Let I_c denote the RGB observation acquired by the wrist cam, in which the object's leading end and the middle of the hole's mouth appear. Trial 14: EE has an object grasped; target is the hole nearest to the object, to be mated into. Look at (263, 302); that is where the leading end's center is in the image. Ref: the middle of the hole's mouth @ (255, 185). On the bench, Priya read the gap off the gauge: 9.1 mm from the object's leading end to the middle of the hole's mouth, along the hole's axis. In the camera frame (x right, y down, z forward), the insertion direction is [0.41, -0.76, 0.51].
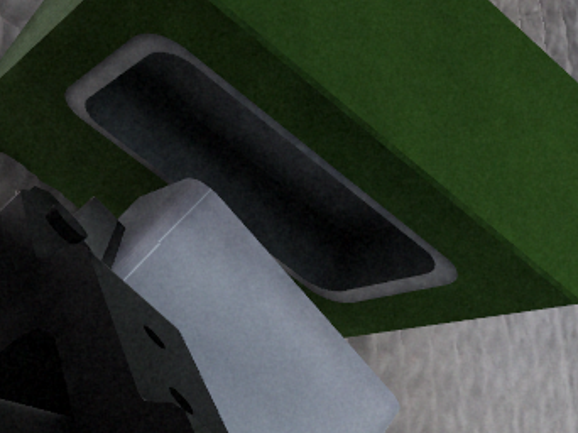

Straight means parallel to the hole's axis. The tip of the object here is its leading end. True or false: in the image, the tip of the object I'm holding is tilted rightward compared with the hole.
True
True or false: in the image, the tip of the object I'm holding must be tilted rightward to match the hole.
False
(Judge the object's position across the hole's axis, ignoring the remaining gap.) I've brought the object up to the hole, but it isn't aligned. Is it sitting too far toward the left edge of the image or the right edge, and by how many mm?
The right edge, 9 mm
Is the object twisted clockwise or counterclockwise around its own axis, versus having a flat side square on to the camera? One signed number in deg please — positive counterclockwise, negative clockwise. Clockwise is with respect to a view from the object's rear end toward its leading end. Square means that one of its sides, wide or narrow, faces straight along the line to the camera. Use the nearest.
-20
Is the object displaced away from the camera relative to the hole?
Yes
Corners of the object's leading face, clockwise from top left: (129, 200), (198, 173), (410, 414), (316, 408)
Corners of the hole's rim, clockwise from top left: (75, 107), (165, 42), (449, 269), (325, 294)
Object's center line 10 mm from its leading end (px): (225, 349)
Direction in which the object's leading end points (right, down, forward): [0.61, -0.63, 0.49]
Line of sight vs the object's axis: 67 degrees
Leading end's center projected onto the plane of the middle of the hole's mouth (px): (285, 255)
